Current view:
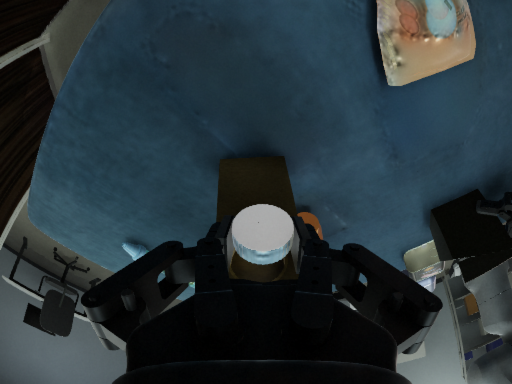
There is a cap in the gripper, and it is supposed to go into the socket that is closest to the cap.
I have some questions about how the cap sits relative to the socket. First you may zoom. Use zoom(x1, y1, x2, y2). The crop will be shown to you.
zoom(190, 190, 310, 310)
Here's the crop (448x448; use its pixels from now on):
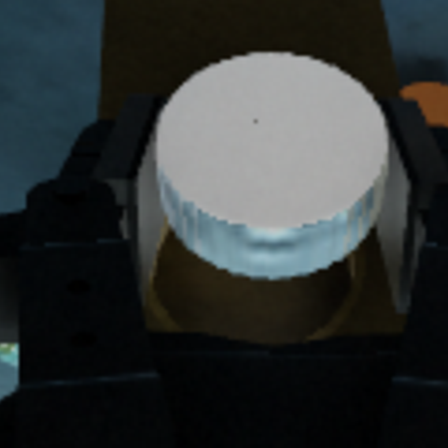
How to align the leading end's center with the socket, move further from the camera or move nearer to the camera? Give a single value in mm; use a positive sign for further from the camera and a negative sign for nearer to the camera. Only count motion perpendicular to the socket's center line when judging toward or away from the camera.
-4
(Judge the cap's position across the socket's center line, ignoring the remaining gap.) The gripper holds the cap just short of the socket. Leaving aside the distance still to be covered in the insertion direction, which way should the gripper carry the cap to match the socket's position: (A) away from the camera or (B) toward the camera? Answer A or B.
B
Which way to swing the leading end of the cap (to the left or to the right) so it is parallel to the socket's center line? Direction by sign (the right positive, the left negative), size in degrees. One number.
0
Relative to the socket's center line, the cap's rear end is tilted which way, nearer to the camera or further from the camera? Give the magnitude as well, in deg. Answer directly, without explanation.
Further, 7°
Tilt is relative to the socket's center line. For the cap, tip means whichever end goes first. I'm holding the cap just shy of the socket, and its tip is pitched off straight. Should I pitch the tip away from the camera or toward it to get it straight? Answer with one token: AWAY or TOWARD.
AWAY
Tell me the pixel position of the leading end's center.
(271, 183)
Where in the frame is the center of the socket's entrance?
(251, 256)
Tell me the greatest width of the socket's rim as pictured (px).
205 px
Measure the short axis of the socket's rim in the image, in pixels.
182 px
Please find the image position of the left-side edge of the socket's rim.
(149, 254)
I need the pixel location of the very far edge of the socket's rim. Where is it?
(252, 169)
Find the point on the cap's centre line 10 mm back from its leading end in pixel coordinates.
(272, 148)
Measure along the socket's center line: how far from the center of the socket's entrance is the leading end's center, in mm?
21 mm
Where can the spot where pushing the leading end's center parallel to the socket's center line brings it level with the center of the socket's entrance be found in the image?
(270, 237)
